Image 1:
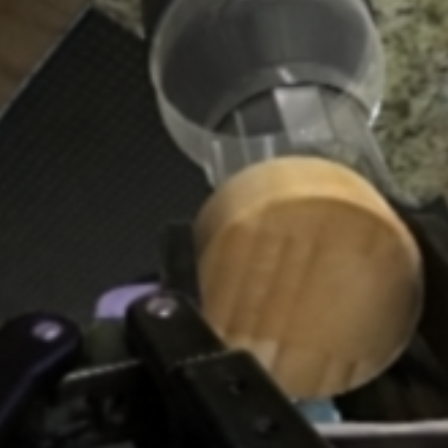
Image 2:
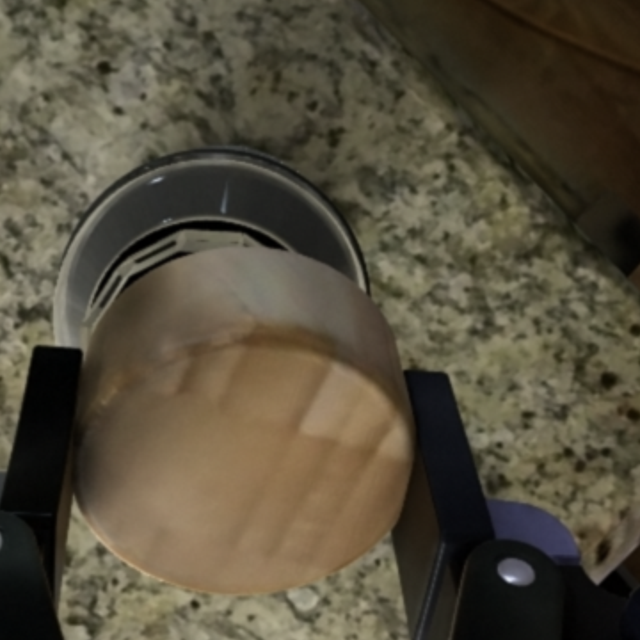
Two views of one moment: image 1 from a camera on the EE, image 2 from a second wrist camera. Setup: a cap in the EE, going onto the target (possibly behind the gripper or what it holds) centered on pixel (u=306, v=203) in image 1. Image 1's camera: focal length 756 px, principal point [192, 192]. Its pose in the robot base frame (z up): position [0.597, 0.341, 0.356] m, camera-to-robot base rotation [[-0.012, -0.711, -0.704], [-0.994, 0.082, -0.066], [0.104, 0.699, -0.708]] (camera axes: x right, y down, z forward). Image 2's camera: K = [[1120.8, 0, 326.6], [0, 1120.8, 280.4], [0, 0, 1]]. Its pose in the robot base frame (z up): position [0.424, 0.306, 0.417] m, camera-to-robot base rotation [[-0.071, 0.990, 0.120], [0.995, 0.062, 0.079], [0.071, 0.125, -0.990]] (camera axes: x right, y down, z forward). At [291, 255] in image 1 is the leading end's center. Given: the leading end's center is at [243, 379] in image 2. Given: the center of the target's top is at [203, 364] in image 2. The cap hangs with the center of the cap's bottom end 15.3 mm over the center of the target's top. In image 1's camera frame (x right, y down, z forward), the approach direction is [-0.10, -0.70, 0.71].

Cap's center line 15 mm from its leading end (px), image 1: [302, 284]
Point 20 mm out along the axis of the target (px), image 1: [324, 265]
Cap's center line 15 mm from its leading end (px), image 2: [245, 441]
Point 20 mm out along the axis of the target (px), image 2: [198, 390]
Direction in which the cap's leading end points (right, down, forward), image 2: [-0.08, -0.54, 0.84]
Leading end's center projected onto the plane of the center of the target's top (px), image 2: [243, 360]
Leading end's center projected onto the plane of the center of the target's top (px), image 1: [279, 209]
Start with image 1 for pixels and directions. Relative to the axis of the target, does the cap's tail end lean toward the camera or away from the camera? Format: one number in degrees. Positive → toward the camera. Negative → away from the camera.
25
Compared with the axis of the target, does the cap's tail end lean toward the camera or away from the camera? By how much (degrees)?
25 degrees toward
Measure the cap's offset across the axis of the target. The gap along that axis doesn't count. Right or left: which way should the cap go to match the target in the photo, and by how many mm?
Right, 6.8 mm
